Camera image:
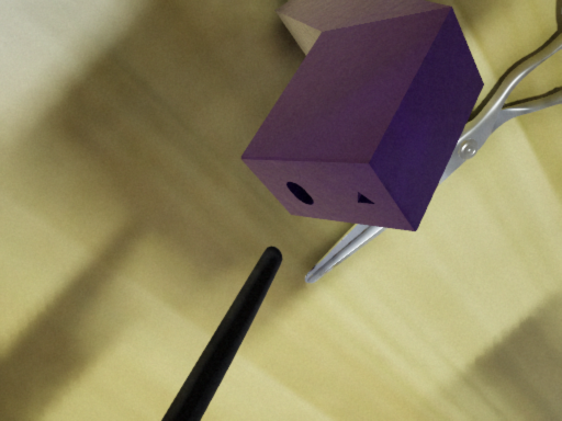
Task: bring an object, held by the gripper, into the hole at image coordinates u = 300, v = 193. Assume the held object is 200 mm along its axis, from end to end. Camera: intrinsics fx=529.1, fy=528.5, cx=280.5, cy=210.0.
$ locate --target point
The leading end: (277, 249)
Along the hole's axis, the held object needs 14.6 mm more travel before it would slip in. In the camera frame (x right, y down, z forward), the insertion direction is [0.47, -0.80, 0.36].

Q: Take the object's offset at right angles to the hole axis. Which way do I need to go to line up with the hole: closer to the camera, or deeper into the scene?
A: Deeper into the scene.
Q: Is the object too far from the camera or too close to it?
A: Too close to the camera, by 6.4 mm.
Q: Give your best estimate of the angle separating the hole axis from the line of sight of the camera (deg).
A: 66°
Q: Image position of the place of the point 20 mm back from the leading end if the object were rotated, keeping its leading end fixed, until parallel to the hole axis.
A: (220, 349)
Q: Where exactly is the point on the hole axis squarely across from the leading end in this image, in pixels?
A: (265, 253)
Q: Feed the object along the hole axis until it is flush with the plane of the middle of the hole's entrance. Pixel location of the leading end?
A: (313, 185)
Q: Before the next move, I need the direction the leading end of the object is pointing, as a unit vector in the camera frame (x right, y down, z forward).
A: [0.47, -0.81, 0.36]
